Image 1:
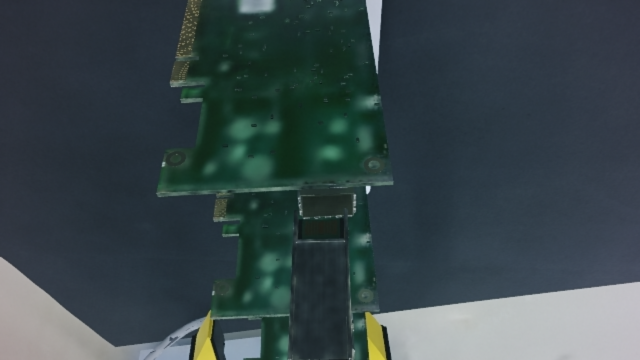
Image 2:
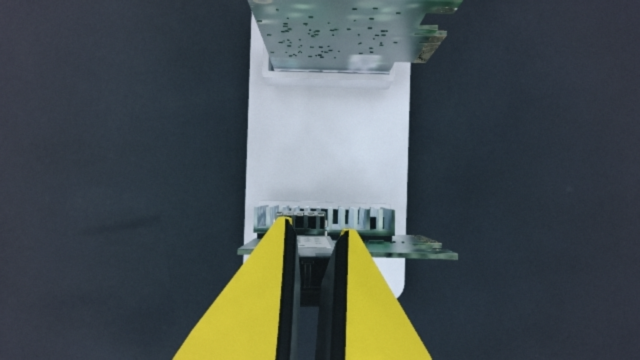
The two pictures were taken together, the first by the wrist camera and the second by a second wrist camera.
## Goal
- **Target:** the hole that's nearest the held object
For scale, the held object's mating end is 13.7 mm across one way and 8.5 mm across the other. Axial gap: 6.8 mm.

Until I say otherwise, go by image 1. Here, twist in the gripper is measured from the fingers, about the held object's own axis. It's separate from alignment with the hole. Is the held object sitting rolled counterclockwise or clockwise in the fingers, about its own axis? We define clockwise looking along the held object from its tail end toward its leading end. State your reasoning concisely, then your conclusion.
Across its leading end, its midline runs from [294, 217] to [347, 215]
Square in the fingers, that would run from [294, 215] to [347, 217]
So it's rolled about 5° counterclockwise
=> counterclockwise

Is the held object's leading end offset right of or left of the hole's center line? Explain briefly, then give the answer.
Leading end at [321, 216], hole at [327, 205]
Gap along the axis ≈ 6.8 mm
Pushed straight in, it lands at [320, 195]
Its miss has a component of 6.4 px left
Scale that way ≈ 3.72 px/mm
Offset = 6.4 / 3.72 = 1.7 mm
=> left

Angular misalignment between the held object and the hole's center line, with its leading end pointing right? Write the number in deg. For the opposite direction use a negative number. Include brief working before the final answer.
Leading end at [321, 216]
30 mm back along its center line: [320, 325]
If it were straight, that would be at [325, 325]
The difference has a component of 4.8 px left
At about 4.5 px/mm, that's 4.8 / 4.5 = 1.1 mm
Its tail end leans asin(1.1 / 30) = 2° that way, so its leading end points right
=> +2

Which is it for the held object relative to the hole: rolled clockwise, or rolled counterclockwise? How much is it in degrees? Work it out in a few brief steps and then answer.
Across its leading end, its midline runs from [294, 217] to [347, 215]
Matched to the hole, that would run from [294, 217] to [347, 215]
So it's rolled about 0°
=> 0 degrees

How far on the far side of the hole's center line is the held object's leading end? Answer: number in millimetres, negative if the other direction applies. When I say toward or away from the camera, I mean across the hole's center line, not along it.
-4.5

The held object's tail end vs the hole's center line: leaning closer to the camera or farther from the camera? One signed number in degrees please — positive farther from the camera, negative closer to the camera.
-1

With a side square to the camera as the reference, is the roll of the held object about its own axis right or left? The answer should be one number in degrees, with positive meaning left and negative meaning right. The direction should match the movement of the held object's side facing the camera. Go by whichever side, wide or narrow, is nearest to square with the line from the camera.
+3
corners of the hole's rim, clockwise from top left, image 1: [300, 195], [353, 193], [353, 214], [302, 217]
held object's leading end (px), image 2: [304, 250]
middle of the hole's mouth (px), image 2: [299, 232]
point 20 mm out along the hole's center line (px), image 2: [297, 236]
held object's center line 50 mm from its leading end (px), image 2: [307, 273]
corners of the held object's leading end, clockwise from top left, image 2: [280, 235], [330, 235], [329, 266], [279, 266]
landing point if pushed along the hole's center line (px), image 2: [305, 249]

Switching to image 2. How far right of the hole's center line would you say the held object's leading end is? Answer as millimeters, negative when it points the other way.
+1.6

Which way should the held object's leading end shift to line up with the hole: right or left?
left
